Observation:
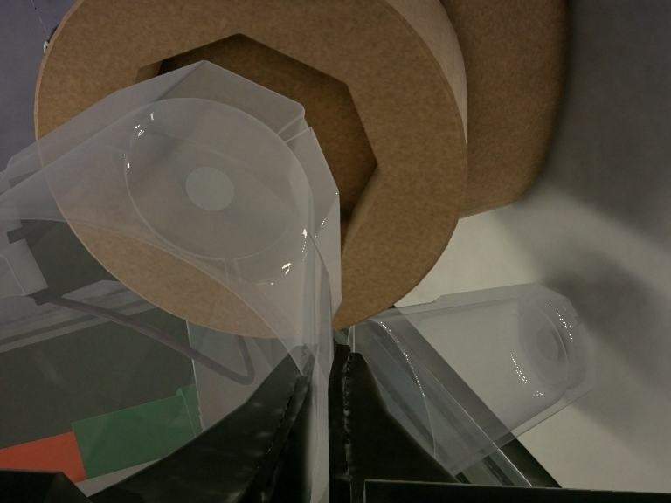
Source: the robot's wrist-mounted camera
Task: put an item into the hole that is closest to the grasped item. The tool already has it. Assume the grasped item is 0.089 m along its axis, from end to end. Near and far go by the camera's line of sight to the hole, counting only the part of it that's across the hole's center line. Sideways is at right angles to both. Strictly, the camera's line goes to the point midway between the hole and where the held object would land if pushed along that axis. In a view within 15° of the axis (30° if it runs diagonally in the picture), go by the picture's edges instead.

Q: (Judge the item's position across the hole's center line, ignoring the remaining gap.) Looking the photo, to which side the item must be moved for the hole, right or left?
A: Right
